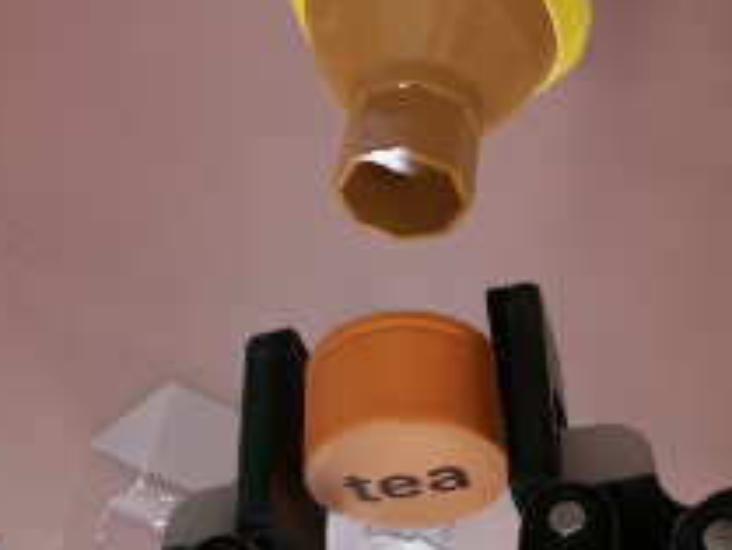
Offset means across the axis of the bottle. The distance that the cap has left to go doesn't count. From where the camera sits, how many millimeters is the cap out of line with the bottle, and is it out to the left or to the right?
4.7 mm, to the right
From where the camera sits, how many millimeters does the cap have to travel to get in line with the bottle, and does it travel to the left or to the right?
4.7 mm, to the left
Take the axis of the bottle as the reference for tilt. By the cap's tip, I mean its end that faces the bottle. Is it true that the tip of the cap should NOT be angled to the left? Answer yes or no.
yes
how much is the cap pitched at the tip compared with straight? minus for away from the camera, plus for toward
-7°
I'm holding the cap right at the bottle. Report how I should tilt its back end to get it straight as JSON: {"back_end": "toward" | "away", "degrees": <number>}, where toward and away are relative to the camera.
{"back_end": "away", "degrees": 7}
